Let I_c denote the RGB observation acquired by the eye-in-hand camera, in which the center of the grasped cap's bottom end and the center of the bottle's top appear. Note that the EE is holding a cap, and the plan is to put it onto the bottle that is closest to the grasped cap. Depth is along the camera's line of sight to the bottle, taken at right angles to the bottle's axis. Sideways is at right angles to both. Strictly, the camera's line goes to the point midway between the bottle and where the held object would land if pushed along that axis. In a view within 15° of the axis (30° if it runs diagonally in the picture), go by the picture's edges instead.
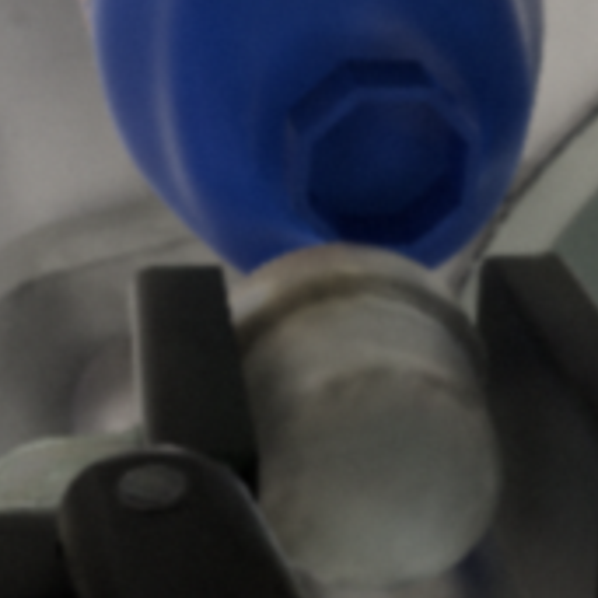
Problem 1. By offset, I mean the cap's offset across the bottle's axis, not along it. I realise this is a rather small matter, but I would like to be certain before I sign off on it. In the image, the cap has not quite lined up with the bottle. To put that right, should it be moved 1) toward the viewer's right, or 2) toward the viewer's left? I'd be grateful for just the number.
1
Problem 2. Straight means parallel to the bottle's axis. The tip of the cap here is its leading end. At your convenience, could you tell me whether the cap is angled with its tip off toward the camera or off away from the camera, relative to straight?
Away
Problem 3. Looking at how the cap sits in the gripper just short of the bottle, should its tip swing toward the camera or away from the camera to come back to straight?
Its tip should swing 7.8° toward the camera.
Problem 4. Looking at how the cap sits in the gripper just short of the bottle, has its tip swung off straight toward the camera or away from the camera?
Its tip has swung 7.8° away from the camera.
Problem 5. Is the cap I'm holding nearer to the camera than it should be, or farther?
It's farther than it should be.
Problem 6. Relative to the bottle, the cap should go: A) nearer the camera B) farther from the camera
A
